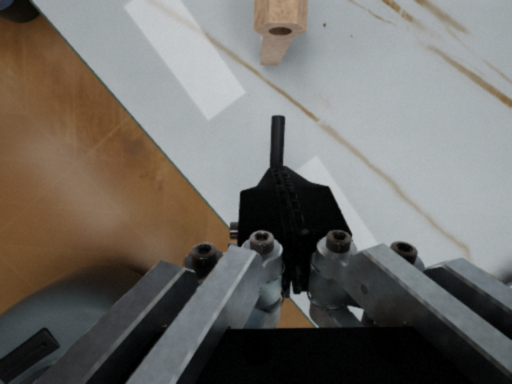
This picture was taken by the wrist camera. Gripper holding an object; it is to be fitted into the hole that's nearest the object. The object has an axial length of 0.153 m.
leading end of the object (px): (278, 115)
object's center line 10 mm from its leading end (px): (277, 139)
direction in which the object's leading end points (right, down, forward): [0.03, -0.98, -0.19]
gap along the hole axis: 33.3 mm
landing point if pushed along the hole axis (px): (281, 29)
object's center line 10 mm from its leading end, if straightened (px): (277, 139)
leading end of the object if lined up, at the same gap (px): (277, 115)

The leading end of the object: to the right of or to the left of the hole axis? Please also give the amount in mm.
0.6 mm right

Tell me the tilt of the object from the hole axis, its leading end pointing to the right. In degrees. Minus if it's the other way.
0

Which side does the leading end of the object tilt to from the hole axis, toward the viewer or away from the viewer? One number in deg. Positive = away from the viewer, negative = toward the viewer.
-1

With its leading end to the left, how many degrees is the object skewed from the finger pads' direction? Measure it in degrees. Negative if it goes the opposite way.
-2

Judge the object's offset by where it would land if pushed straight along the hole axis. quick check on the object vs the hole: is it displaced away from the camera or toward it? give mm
toward the camera, 2.4 mm
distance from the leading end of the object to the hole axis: 2.4 mm
